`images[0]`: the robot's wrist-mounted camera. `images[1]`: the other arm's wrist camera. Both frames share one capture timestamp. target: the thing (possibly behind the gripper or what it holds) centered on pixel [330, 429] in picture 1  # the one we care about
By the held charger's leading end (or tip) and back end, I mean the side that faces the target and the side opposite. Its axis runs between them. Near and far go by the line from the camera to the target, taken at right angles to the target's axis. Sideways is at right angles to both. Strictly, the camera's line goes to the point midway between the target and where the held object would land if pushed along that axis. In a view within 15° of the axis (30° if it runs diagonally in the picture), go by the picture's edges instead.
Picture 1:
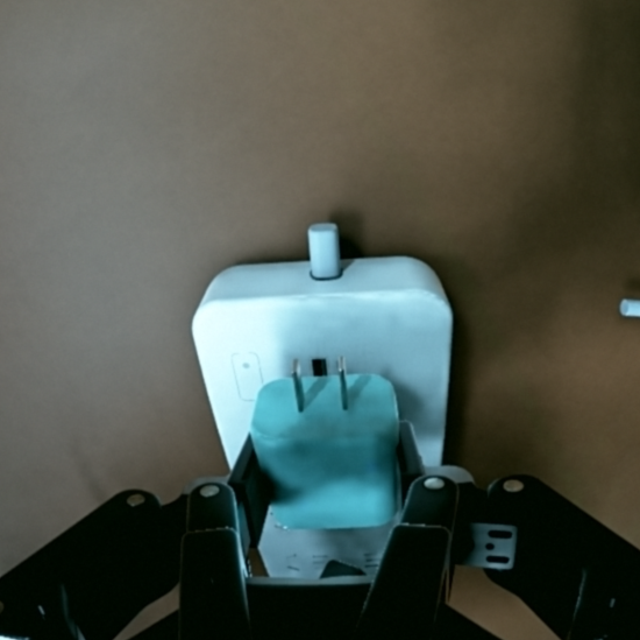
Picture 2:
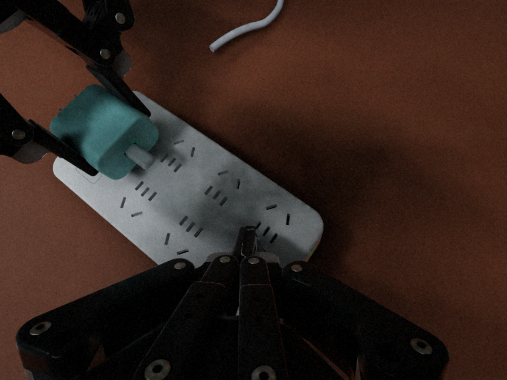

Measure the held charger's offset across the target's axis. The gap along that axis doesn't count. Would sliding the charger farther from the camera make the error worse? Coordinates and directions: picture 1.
No
